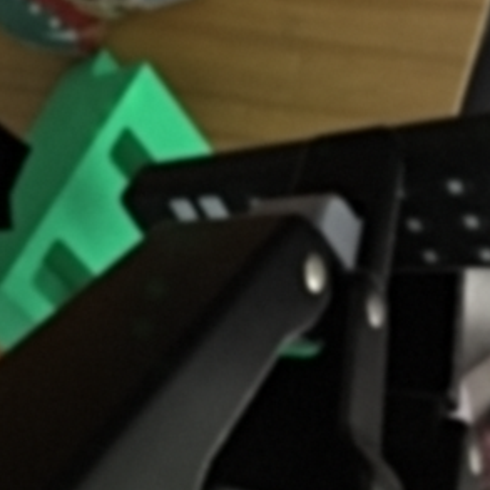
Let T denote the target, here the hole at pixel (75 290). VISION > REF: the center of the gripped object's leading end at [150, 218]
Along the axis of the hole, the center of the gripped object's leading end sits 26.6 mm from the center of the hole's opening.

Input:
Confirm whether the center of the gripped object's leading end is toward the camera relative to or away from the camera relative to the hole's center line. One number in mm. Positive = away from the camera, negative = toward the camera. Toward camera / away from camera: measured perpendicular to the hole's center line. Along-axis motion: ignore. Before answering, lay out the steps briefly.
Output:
Leading end at [150, 218], hole at [75, 290]
Gap along the axis ≈ 26.6 mm
Pushed straight in, it lands at [91, 223]
Its miss has a component of 13.9 px away from the camera
Scale that way ≈ 2.4 px/mm
Offset = 13.9 / 2.4 = 5.8 mm
So: 5.8
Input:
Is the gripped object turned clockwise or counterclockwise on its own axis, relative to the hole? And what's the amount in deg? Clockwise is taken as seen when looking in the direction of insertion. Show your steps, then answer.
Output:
Across its leading end, its midline runs from [125, 181] to [174, 253]
Matched to the hole, that would run from [122, 185] to [176, 248]
So it's rolled about 7° clockwise
So: clockwise, 7°
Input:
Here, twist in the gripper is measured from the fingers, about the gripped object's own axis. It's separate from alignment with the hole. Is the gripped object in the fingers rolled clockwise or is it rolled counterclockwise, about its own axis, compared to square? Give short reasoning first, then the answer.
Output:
Across its leading end, its midline runs from [125, 181] to [174, 253]
Square in the fingers, that would run from [123, 185] to [176, 249]
So it's rolled about 6° clockwise
So: clockwise
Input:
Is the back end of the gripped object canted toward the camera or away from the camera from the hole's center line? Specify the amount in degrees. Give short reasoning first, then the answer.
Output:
If it were straight, the gripped object would be seen about 47° from end-on
It's seen about 47° from end-on
Its back end leans 47 - 47 = 0°
So: 0°
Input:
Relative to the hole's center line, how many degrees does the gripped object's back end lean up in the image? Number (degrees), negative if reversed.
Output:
-1
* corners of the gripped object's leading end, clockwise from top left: [137, 164], [184, 235], [163, 272], [112, 199]
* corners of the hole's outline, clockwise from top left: [57, 234], [118, 298], [94, 347], [27, 282]
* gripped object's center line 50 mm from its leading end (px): [291, 206]
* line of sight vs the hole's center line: 41°
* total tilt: 1°
